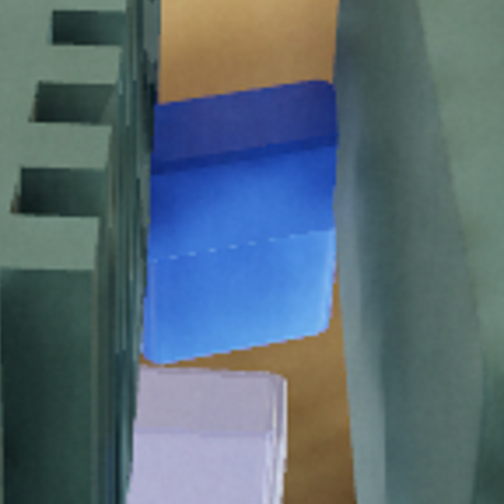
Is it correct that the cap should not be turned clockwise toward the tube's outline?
No
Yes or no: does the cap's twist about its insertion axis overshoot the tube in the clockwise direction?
No
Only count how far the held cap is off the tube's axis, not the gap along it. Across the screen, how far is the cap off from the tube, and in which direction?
2.2 mm to the right
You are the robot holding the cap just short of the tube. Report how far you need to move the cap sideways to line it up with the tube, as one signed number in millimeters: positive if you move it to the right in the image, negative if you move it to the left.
-2.2 mm
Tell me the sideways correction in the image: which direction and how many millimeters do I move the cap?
Left, 2.2 mm
